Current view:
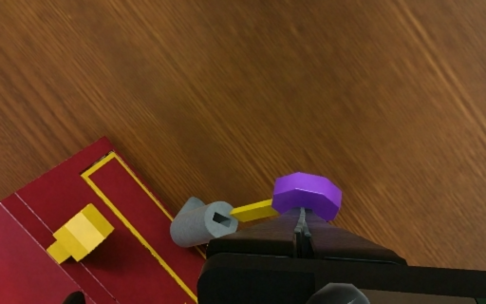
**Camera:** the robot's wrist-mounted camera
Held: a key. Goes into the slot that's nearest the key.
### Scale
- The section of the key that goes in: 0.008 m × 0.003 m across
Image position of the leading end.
(234, 216)

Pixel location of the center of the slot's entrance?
(222, 219)

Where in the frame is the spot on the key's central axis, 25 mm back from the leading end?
(276, 206)

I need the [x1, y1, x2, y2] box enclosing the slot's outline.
[212, 211, 231, 227]

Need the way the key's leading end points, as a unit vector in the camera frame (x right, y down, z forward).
[-0.72, 0.26, 0.65]

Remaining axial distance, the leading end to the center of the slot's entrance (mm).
1.9 mm

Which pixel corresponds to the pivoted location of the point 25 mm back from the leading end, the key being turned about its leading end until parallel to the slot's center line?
(265, 207)

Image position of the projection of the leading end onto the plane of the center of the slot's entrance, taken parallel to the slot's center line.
(231, 217)

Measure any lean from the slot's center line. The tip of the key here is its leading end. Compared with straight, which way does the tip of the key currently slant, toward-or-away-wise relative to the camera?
Toward the camera

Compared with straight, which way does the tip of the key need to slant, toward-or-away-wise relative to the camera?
Away from the camera

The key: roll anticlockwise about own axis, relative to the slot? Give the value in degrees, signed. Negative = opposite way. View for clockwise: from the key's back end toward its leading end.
-2

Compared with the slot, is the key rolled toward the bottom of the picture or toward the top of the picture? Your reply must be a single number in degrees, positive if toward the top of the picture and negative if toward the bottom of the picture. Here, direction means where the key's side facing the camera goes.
2

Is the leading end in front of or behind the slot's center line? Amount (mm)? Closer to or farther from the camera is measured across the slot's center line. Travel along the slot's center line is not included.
5.5 mm behind
